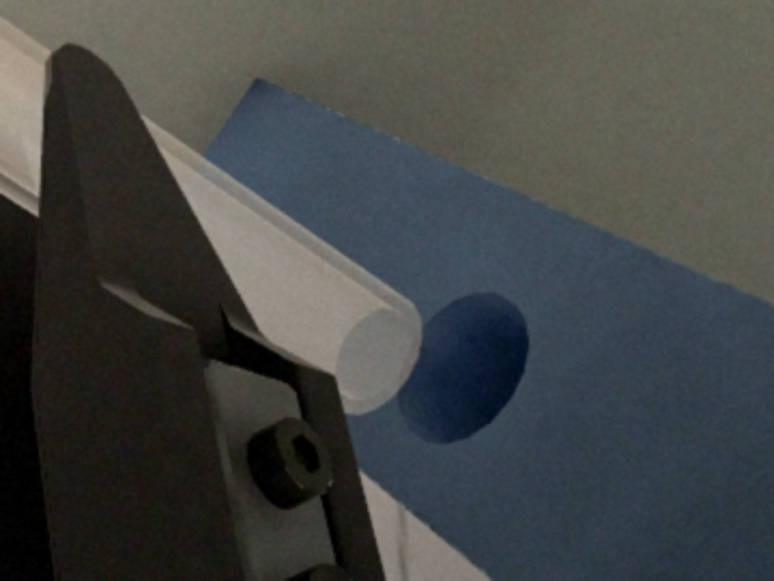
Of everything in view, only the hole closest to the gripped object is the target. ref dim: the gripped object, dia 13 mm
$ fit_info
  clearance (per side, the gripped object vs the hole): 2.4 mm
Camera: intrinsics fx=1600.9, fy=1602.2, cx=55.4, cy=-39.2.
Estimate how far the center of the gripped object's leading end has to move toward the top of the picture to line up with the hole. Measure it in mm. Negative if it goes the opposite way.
4.2

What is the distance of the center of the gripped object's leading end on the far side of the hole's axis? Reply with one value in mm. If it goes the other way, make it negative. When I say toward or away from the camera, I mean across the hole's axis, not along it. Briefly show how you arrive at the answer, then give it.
Leading end at [372, 353], hole at [461, 366]
Gap along the axis ≈ 15.0 mm
Pushed straight in, it lands at [470, 422]
Its miss has a component of 39.2 px nearer to the camera
Scale that way ≈ 6.64 px/mm
Offset = 39.2 / 6.64 = 5.9 mm
Final answer: -5.9

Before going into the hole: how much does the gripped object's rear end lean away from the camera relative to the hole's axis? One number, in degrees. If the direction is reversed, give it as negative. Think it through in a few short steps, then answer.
If it were straight, the gripped object would be seen about 52° from end-on
It's seen about 52° from end-on
Its rear end leans 52 - 52 = 0°
Final answer: 0

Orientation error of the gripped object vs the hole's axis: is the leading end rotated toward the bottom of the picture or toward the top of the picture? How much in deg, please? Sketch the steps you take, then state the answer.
Leading end at [372, 353]
30 mm back along its center line: [151, 206]
If it were straight, that would be at [153, 201]
The difference has a component of 5.5 px toward the bottom of the picture
At about 10.79 px/mm, that's 5.5 / 10.79 = 0.5 mm
Its rear end leans asin(0.5 / 30) = 1° that way, so its leading end points toward the top of the picture
Final answer: up, 1 degree

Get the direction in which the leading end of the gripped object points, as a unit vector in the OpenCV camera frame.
[0.76, 0.55, 0.36]
